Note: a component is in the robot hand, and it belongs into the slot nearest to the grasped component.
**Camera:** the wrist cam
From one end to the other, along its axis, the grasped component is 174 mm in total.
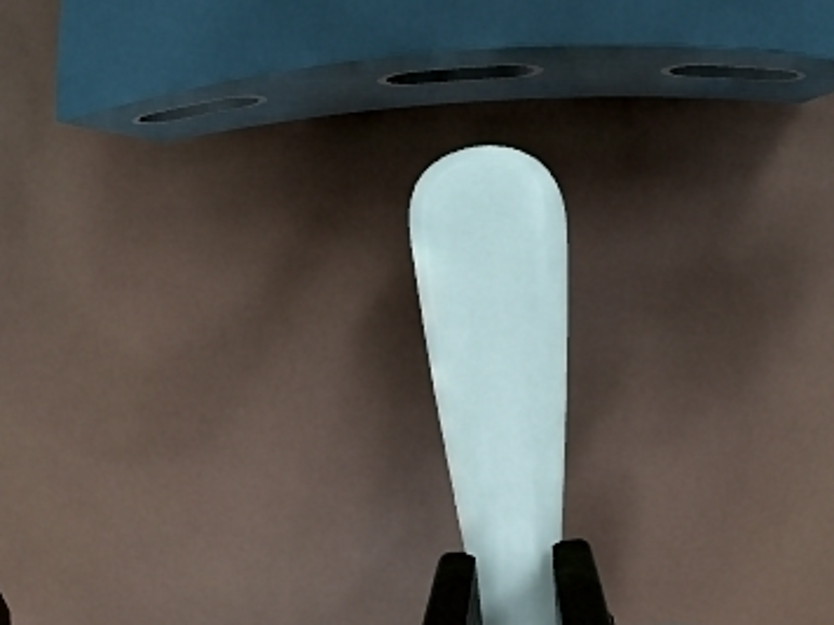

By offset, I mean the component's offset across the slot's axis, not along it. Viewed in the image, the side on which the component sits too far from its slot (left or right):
Right

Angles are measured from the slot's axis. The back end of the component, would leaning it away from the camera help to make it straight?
Yes

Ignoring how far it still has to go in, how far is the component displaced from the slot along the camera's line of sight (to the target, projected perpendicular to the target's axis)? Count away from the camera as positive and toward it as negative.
-8.7 mm

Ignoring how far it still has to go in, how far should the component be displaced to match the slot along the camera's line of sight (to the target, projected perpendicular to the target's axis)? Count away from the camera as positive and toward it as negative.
+8.7 mm
